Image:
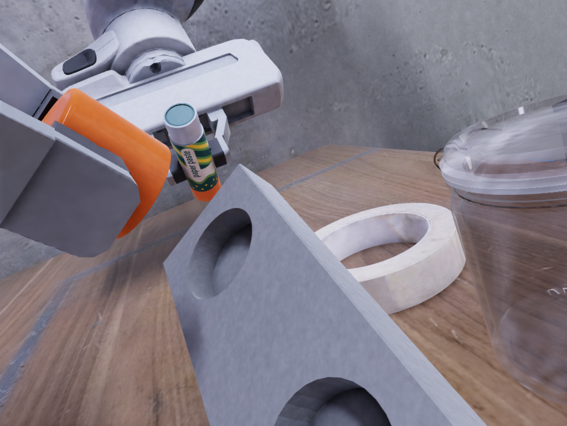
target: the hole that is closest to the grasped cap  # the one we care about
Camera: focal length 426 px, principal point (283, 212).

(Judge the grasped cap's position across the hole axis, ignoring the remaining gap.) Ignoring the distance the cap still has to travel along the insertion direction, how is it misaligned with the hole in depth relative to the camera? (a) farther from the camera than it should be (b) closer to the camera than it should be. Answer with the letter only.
b
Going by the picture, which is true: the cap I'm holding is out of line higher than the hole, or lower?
higher
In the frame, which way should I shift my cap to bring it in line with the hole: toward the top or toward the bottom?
bottom
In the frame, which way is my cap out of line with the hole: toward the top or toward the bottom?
top
